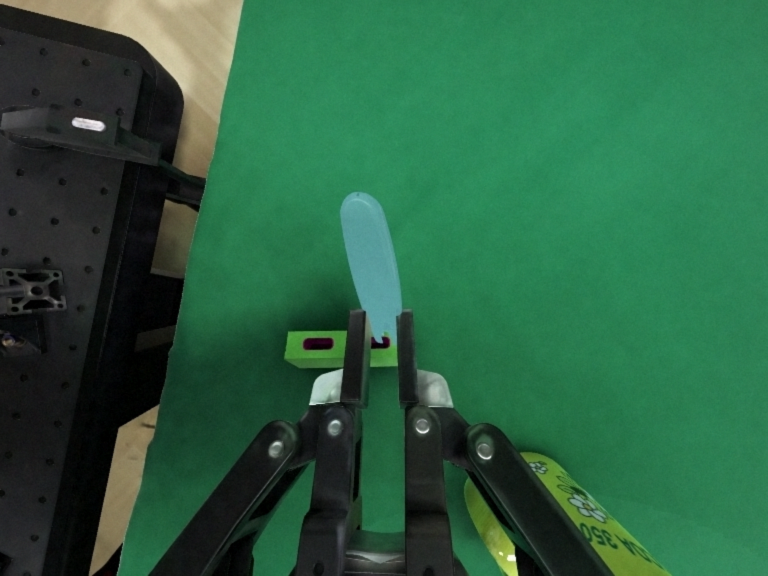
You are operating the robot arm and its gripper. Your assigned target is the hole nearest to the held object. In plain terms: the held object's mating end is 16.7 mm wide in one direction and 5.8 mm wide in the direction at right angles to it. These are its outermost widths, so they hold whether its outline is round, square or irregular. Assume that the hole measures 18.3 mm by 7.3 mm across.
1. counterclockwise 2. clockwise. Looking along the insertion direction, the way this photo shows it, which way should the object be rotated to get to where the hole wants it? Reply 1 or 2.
1
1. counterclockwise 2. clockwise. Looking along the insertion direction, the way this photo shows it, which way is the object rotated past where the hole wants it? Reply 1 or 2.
2
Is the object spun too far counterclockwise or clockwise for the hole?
Clockwise
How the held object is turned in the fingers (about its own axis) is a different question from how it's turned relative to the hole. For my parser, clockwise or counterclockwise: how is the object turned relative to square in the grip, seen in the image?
clockwise
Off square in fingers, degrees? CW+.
+10°
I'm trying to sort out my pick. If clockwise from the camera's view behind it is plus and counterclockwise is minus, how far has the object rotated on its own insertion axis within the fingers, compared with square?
10°
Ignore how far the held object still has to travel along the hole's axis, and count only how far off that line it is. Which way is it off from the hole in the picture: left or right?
Right
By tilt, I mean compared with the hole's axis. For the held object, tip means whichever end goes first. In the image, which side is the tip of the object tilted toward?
Right
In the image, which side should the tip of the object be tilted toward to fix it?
Left
